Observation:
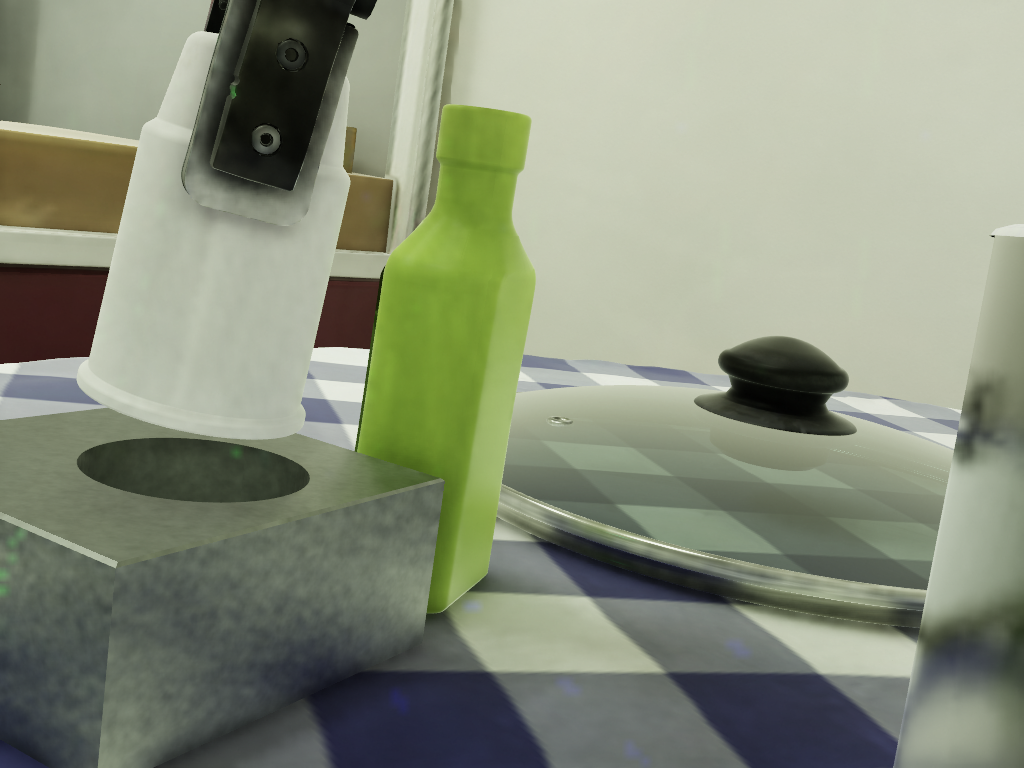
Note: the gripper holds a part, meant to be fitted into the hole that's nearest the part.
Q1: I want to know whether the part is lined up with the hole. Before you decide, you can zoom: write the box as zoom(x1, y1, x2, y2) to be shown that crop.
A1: zoom(0, 60, 530, 590)
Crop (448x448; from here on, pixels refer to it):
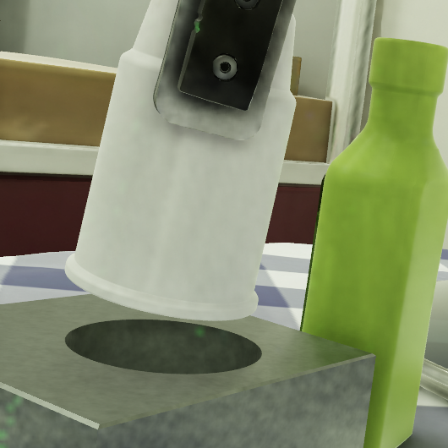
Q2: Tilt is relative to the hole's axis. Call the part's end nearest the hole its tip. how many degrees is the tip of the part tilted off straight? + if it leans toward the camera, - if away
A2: -3°
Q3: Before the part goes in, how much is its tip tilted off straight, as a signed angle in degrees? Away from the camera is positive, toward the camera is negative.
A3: +3°
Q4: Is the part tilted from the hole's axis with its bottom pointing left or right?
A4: Left
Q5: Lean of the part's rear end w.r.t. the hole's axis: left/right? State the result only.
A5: Right
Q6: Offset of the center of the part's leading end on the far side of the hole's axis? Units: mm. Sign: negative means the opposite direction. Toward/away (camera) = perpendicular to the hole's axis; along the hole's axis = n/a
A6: 0.6
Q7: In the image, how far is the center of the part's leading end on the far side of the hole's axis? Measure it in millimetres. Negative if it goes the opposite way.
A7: 0.6
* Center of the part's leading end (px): (163, 288)
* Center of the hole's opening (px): (166, 344)
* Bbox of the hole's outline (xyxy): [65, 319, 261, 374]
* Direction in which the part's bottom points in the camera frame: [-0.27, 0.95, 0.19]
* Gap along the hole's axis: 13.4 mm
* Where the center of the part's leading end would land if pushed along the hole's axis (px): (157, 343)
